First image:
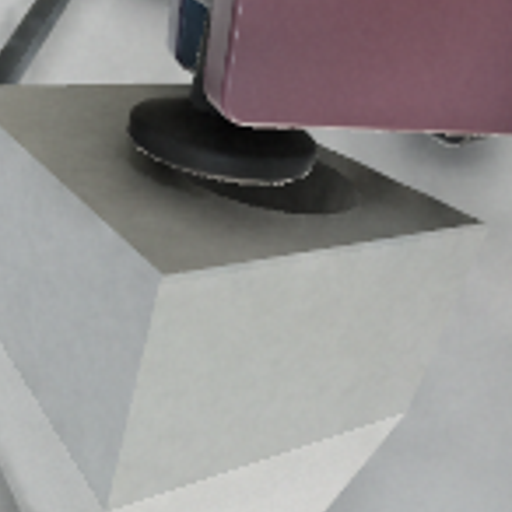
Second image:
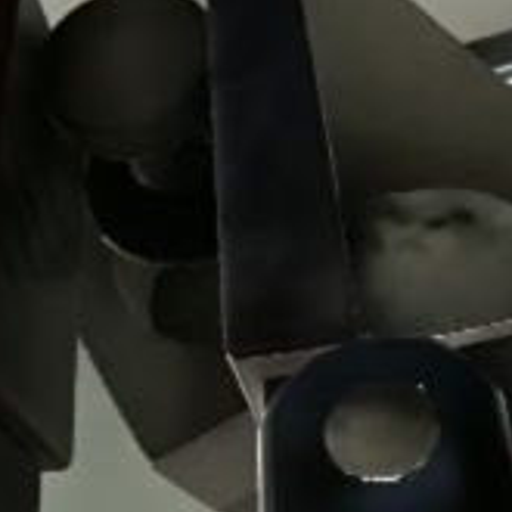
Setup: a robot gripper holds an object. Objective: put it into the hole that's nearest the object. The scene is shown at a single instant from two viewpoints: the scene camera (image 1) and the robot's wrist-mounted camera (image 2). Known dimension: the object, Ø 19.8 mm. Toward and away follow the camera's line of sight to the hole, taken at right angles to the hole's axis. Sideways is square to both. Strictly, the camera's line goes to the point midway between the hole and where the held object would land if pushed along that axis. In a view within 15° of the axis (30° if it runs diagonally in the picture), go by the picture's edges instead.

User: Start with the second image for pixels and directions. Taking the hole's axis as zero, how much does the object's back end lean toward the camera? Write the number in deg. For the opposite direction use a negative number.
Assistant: 0
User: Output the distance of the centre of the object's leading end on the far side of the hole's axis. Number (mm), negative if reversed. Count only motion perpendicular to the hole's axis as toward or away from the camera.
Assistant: 7
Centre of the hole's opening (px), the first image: (258, 170)
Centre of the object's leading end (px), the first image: (215, 149)
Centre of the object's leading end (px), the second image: (185, 183)
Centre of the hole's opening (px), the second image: (217, 244)
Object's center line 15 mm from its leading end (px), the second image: (145, 99)
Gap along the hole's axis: 3 mm
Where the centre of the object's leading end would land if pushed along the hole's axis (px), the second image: (192, 196)
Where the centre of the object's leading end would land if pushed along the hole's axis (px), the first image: (210, 171)
